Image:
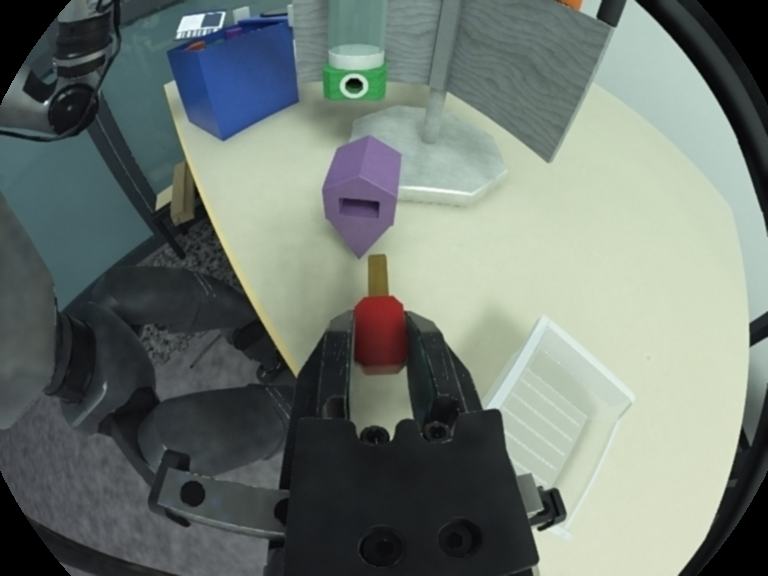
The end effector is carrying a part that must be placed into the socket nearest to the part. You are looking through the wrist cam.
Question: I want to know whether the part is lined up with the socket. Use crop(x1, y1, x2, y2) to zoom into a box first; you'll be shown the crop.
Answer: crop(240, 130, 530, 420)
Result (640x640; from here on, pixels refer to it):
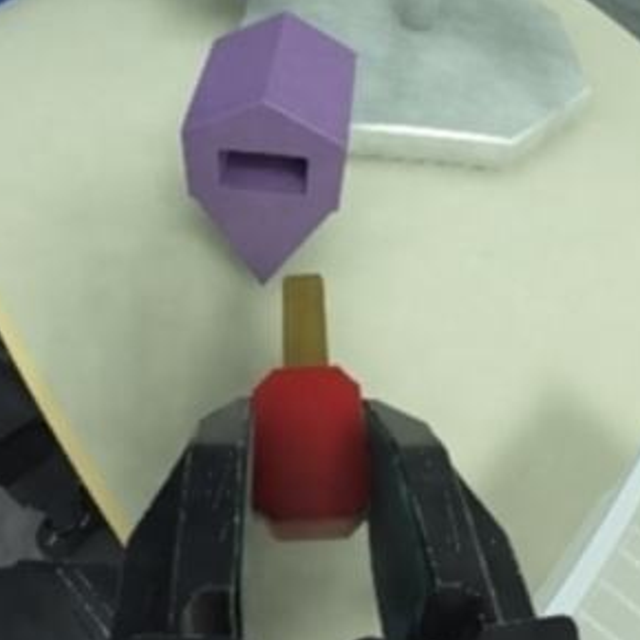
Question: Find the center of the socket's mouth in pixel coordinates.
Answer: (262, 172)
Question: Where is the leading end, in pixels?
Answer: (302, 276)
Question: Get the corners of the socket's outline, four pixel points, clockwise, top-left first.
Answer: (217, 148), (308, 157), (305, 196), (219, 187)
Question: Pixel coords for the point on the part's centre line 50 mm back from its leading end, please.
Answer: (310, 477)
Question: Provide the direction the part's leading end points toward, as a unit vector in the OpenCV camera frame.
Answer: [-0.04, -0.77, 0.64]
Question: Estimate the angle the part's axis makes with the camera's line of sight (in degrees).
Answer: 44°
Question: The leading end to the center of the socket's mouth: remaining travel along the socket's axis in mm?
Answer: 33 mm
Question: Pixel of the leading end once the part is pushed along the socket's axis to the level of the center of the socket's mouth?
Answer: (317, 170)
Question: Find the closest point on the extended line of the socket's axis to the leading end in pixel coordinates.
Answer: (241, 276)
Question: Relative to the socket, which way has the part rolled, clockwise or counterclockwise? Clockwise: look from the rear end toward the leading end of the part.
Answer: counterclockwise
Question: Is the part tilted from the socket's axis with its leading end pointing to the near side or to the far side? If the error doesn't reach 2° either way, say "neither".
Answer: far side
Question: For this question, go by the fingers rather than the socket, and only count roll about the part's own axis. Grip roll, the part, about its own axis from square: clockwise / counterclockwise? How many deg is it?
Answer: counterclockwise, 6°
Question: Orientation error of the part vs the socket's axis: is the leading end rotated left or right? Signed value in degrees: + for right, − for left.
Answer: -6
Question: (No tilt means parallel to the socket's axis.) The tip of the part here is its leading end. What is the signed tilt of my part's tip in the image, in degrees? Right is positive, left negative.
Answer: -6°
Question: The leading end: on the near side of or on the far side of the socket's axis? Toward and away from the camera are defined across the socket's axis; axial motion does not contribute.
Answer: near side
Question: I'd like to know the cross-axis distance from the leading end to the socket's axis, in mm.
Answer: 14 mm
